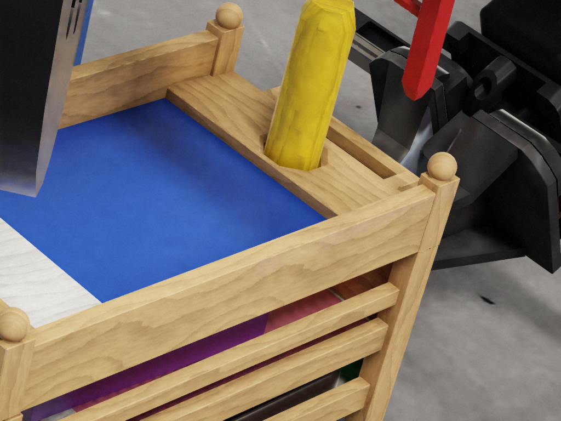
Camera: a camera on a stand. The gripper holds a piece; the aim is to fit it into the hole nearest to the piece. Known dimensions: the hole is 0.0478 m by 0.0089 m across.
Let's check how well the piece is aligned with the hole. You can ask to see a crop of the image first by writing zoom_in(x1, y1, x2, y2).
zoom_in(190, 0, 460, 270)
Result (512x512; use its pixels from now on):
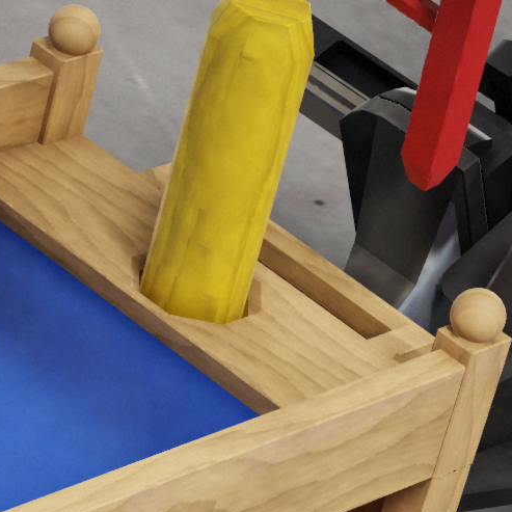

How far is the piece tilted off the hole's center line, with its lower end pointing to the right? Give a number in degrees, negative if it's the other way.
1.7

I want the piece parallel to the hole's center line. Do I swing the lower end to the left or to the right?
left

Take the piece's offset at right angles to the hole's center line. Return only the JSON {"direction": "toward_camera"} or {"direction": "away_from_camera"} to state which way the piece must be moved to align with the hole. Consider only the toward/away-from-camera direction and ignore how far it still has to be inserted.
{"direction": "away_from_camera"}

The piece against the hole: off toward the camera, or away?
toward the camera

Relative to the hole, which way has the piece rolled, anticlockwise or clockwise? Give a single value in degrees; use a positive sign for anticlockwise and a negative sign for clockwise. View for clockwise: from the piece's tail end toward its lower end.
1.2

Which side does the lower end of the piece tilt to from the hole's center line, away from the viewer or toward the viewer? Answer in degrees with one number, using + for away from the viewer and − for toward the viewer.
6.9

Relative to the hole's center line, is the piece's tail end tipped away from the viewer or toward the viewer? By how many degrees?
6.9 degrees toward

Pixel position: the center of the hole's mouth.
(281, 255)

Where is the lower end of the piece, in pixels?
(338, 120)

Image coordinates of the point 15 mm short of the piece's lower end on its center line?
(356, 47)

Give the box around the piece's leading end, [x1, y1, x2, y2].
[235, 48, 443, 194]

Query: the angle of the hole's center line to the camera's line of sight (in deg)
60.1

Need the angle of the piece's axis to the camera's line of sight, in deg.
55.1

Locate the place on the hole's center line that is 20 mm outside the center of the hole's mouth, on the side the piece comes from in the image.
(309, 155)

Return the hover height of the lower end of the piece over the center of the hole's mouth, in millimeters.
30.1

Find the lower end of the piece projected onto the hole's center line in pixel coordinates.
(324, 104)

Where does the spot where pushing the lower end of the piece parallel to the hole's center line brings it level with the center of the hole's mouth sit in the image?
(295, 272)
